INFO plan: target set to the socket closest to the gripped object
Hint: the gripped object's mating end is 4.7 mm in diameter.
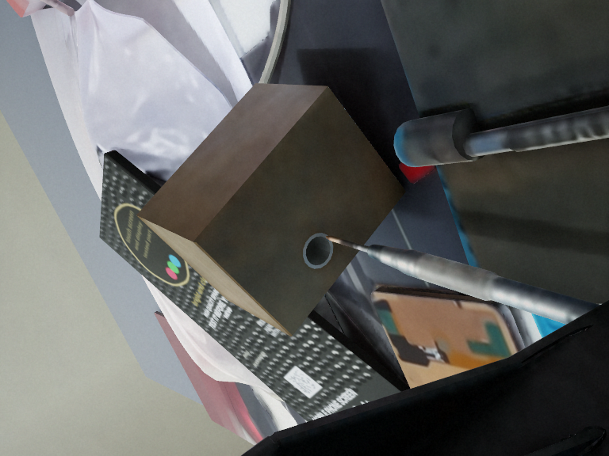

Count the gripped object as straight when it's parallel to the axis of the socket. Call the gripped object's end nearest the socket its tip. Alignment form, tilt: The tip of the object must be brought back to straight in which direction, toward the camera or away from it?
The tip must be brought back 3° toward the camera.
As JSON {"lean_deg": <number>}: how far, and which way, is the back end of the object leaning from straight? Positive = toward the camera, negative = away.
{"lean_deg": 3}
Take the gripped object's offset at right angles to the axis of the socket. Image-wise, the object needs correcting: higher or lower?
Lower
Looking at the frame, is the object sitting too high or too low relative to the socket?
Too high
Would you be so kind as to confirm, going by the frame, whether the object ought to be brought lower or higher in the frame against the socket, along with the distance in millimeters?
Lower, 5.1 mm
